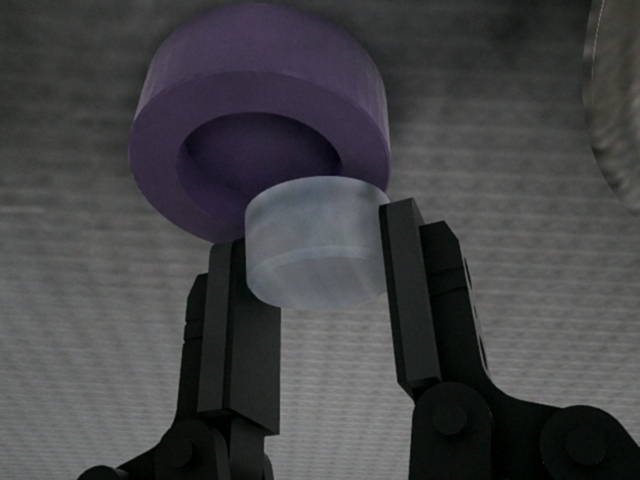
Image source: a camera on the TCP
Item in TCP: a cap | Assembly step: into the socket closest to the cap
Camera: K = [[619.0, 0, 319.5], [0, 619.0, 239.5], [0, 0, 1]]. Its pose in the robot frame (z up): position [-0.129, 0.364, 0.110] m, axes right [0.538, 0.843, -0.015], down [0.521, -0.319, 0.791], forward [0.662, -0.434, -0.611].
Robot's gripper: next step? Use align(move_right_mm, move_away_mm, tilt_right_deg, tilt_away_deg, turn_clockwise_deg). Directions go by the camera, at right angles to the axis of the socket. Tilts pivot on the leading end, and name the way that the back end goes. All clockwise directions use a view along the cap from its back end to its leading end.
align(-12.6, -7.1, -6, -12, 0)
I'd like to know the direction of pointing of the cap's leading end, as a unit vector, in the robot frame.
[-0.22, 0.03, -0.97]
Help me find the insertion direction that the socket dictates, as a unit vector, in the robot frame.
[0.00, 0.00, -1.00]
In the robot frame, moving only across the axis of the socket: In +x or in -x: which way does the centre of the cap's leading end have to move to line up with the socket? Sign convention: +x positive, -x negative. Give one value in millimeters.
-13.3
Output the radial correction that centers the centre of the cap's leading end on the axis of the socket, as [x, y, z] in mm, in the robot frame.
[-13.3, -5.8, 0.0]
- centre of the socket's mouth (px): x=260, y=176
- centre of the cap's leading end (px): x=317, y=214
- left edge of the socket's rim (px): x=176, y=170
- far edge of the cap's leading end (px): x=311, y=245
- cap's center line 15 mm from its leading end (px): x=323, y=278
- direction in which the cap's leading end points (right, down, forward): [-0.08, -0.90, 0.43]
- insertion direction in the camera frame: [0.01, -0.79, 0.61]
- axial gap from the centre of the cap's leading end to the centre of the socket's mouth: 3.4 mm
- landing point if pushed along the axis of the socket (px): x=318, y=202
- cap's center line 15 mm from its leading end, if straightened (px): x=316, y=271
